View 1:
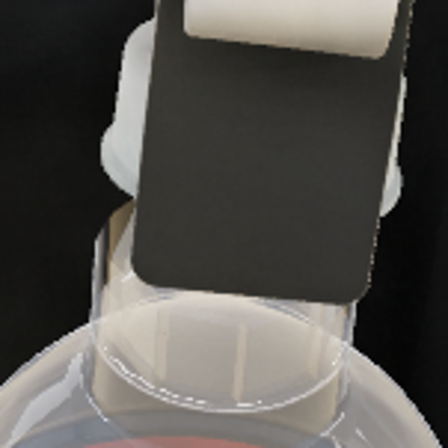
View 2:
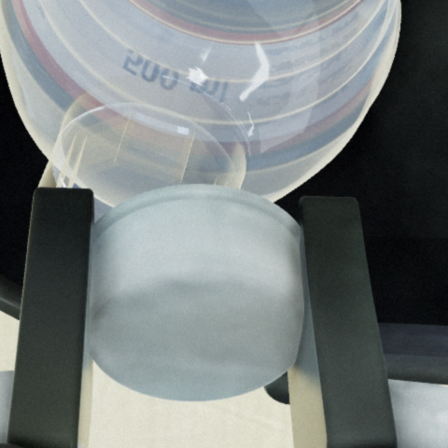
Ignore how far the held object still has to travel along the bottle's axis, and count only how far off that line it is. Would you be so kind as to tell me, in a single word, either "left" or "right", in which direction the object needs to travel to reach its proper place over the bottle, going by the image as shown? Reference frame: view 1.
left

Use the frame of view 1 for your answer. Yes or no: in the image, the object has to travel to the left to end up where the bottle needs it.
Yes

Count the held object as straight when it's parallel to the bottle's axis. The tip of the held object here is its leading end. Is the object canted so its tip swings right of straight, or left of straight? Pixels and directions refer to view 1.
Left

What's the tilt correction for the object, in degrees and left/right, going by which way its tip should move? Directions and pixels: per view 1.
2° right

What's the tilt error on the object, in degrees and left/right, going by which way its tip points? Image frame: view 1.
2° left

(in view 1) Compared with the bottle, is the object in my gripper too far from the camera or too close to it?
It's too far from the camera.

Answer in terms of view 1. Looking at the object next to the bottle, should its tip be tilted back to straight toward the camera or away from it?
Its tip should be tilted back away from the camera.
